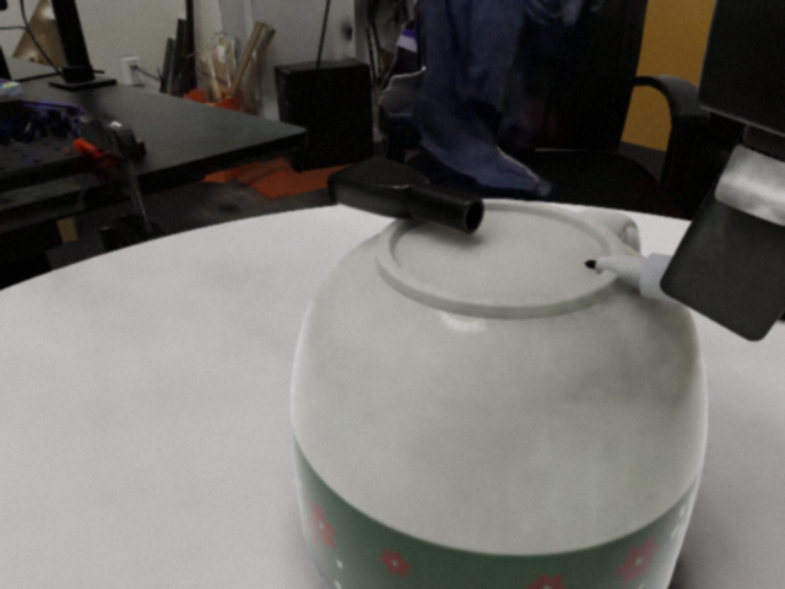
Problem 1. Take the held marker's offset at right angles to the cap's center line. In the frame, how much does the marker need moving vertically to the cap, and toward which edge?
3 mm, toward the top edge

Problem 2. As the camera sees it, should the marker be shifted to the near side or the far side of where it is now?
the near side

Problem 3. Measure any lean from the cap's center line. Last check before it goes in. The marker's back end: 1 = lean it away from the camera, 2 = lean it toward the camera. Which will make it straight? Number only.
1

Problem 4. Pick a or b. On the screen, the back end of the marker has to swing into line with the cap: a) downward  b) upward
a

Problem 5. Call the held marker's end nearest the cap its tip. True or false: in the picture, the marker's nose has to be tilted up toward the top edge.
True

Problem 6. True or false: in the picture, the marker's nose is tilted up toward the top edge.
False
